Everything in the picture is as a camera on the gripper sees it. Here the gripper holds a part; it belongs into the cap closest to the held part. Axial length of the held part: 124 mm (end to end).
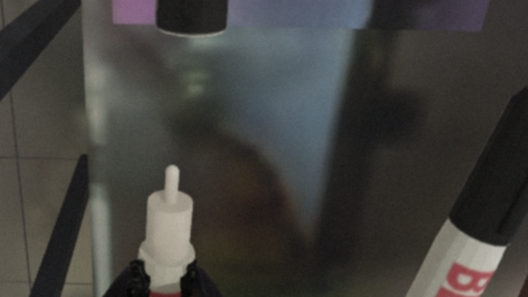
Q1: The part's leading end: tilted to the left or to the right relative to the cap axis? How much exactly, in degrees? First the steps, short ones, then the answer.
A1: Leading end at (172, 165)
20 mm back along its center line: (165, 267)
If it were straight, that would be at (169, 265)
The difference has a component of 3.6 px to the left
At about 5.71 px/mm, that's 3.6 / 5.71 = 0.6 mm
Its tail end leans asin(0.6 / 20) = 2° that way, so its leading end points to the right
Answer: right, 2°
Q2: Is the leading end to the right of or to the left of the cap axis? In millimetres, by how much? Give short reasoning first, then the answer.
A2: Leading end at (172, 165), cap at (191, 28)
Gap along the axis ≈ 21.9 mm
Pushed straight in, it lands at (177, 30)
Its miss has a component of 13.9 px to the left
Scale that way ≈ 6.97 px/mm
Offset = 13.9 / 6.97 = 2.0 mm
Answer: left, 2.0 mm
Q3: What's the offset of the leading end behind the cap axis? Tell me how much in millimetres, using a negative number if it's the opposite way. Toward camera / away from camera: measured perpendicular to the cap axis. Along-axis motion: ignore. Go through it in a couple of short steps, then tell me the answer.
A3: Leading end at (172, 165), cap at (191, 28)
Gap along the axis ≈ 21.9 mm
Pushed straight in, it lands at (177, 30)
Its miss has a component of 3.2 px toward the viewer
Scale that way ≈ 1.76 px/mm
Offset = 3.2 / 1.76 = 1.8 mm
Answer: -1.8
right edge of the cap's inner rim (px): (221, 29)
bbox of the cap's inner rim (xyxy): [161, 20, 221, 36]
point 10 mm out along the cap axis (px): (188, 92)
